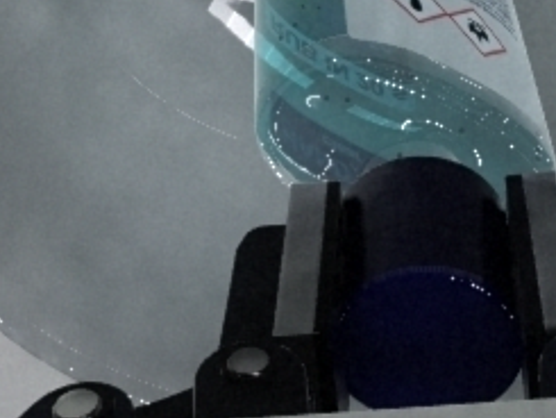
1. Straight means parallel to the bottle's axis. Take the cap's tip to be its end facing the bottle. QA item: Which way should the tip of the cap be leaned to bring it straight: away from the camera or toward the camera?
The tip should be leaned 6.0° toward the camera.
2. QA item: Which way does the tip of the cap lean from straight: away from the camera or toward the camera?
The tip leans 6.0° away from the camera.
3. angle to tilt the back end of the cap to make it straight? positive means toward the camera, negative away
-6.0°
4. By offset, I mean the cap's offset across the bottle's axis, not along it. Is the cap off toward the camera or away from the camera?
toward the camera
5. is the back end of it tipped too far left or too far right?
left
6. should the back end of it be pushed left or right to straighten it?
right
